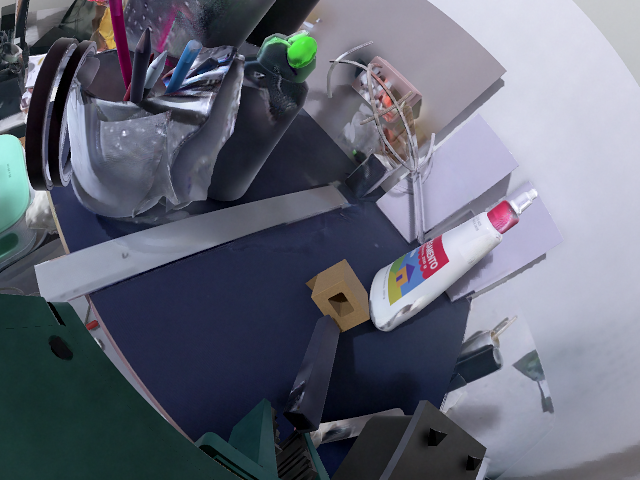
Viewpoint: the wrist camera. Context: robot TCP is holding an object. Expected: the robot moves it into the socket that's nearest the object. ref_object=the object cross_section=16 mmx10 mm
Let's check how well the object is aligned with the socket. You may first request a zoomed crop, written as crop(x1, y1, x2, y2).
crop(280, 270, 390, 380)
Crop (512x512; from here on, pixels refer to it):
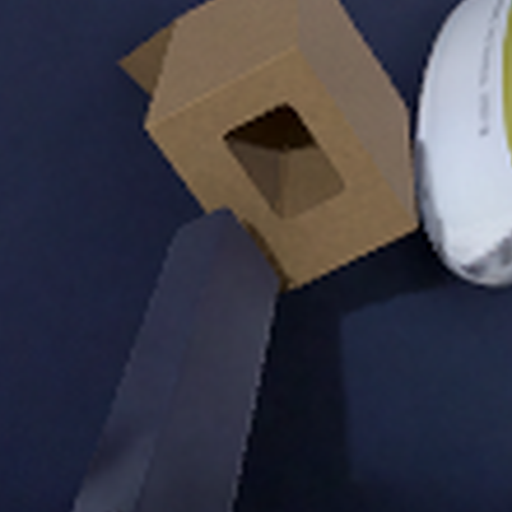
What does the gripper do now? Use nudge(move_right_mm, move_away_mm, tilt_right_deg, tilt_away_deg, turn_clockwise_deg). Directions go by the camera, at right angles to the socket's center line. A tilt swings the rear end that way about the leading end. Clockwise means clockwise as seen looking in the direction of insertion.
nudge(6.9, -11.8, 3, 3, 0)
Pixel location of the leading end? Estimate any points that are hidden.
[228, 254]
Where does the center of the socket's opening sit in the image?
[285, 163]
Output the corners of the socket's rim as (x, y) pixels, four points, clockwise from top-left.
[219, 135], [288, 99], [349, 189], [281, 223]
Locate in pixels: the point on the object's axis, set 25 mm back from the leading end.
[203, 344]
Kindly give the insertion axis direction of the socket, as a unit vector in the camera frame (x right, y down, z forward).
[0.11, -0.28, 0.95]
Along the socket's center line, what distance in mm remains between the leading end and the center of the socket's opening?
9.7 mm
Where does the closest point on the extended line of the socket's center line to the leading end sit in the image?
[282, 195]
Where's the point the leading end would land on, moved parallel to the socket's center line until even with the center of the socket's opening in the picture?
[233, 221]
